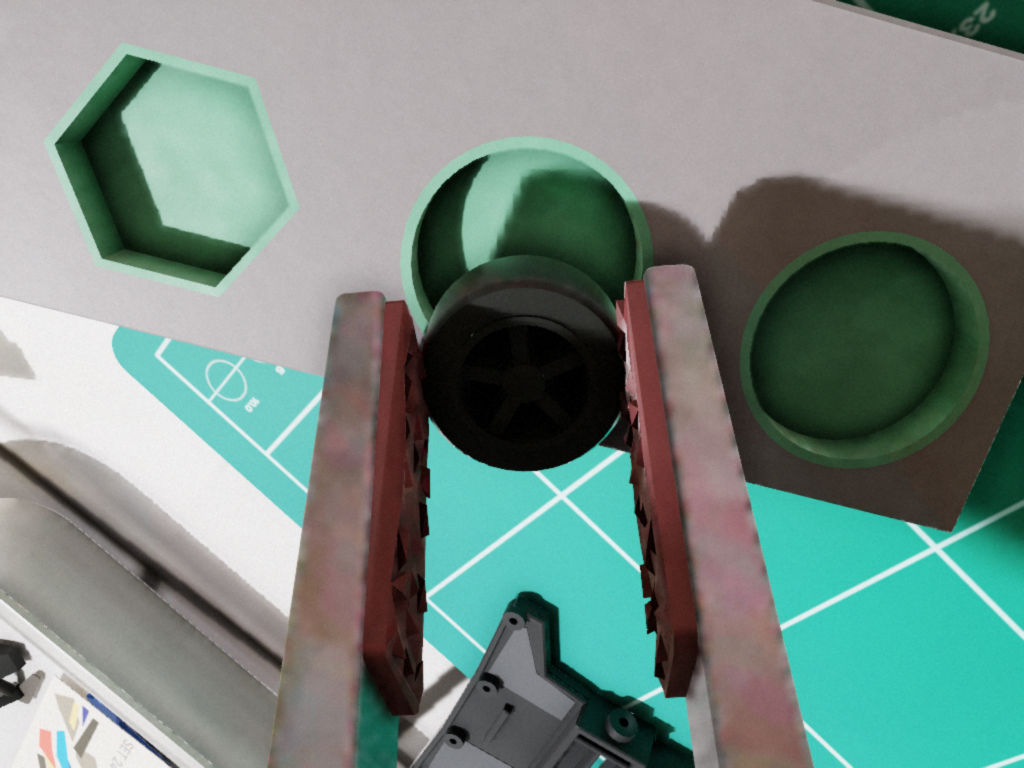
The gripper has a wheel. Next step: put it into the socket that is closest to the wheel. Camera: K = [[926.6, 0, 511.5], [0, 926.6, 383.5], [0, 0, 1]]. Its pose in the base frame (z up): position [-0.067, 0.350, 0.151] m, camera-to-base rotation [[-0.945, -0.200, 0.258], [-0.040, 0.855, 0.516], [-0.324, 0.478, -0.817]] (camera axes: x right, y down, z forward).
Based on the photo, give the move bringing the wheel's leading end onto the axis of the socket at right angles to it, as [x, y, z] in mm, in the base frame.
[0.9, -9.2, -1.9]
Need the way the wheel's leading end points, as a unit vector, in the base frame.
[0.30, 0.11, -0.95]
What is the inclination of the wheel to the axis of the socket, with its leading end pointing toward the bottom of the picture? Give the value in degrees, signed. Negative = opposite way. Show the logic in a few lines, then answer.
Leading end at [524, 346]
10 mm back along its center line: [524, 380]
If it were straight, that would be at [524, 370]
The difference has a component of 9.9 px toward the bottom of the picture
At about 8.33 px/mm, that's 9.9 / 8.33 = 1.2 mm
Its back end leans asin(1.2 / 10) = 7° that way, so its leading end points toward the top of the picture
Answer: -7
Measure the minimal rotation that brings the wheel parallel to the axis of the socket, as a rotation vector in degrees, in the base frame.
[7, 0, 2]
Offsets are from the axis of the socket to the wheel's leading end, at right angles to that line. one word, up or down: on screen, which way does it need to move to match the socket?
up
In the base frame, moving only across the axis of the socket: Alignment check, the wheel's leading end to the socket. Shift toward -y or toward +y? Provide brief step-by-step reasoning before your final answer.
Move to the right ≈ 0.2 mm, along [-0.95, -0.04, -0.31]
Move toward the bottom of the picture ≈ -9.4 mm, along [-0.11, 0.97, 0.20]
y: 0.2 × -0.04 + -9.4 × 0.97 = -9.1 mm
Answer: -y
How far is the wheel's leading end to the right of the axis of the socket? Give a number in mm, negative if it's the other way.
-0.2
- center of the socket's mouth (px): [526, 267]
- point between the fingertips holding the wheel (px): [519, 335]
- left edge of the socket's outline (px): [410, 266]
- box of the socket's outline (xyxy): [411, 148, 641, 376]
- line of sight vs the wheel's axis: 23 degrees
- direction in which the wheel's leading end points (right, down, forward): [0.02, -0.42, 0.91]
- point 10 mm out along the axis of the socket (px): [526, 283]
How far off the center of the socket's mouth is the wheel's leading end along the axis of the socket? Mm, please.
Can't tell exactly from nearly end-on: probably 0 to 11 mm. A look from the side would help.
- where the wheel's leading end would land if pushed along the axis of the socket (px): [525, 340]
